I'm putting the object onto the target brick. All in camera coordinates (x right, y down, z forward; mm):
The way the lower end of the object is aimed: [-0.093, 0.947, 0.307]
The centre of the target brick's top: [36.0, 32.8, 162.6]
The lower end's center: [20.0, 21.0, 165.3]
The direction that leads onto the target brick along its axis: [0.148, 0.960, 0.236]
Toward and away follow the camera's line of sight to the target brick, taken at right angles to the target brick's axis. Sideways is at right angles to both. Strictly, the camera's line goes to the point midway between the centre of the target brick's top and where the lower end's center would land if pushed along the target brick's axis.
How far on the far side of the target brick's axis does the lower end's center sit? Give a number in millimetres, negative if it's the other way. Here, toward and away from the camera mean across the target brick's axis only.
4
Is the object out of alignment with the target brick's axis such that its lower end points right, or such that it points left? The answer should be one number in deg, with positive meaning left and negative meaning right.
14
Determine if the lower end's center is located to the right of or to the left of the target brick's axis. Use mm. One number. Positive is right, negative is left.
-15
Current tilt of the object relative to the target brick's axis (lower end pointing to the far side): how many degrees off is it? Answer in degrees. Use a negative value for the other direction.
3
